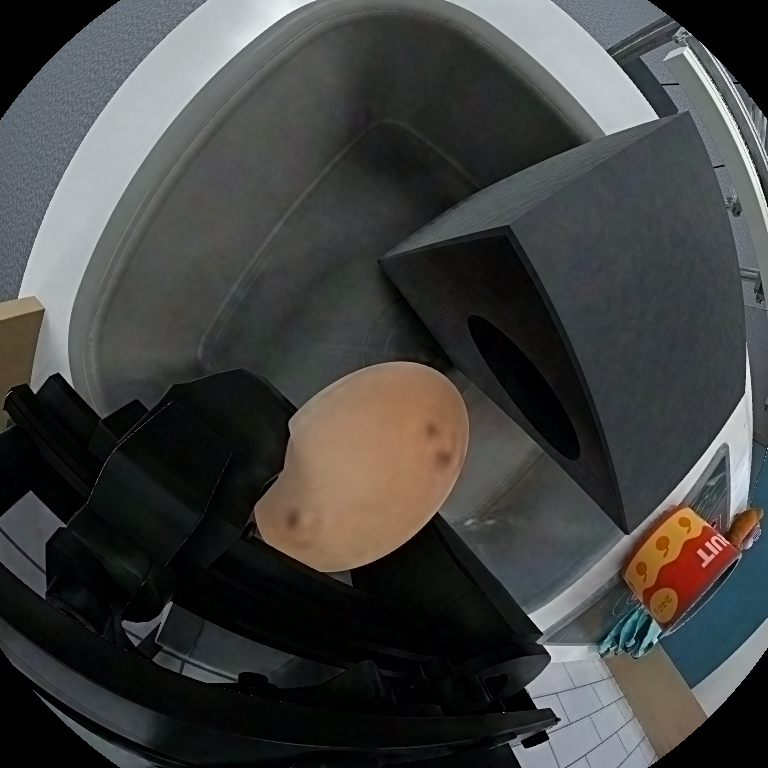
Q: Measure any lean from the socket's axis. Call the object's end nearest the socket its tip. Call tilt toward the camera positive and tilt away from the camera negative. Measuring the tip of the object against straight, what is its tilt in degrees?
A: -5°
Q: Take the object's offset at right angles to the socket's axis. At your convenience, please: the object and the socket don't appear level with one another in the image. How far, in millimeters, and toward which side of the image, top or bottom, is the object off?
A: Toward the top, 11.2 mm
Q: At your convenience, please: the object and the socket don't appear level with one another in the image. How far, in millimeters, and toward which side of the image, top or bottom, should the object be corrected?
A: Toward the bottom, 11.2 mm
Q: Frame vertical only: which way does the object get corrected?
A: Toward the bottom
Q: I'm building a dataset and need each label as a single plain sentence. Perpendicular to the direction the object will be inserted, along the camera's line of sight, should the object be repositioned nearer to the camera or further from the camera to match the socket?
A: It should be repositioned nearer to the camera.
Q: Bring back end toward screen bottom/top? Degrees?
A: Toward screen top, 9°
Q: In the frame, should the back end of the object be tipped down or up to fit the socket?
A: up
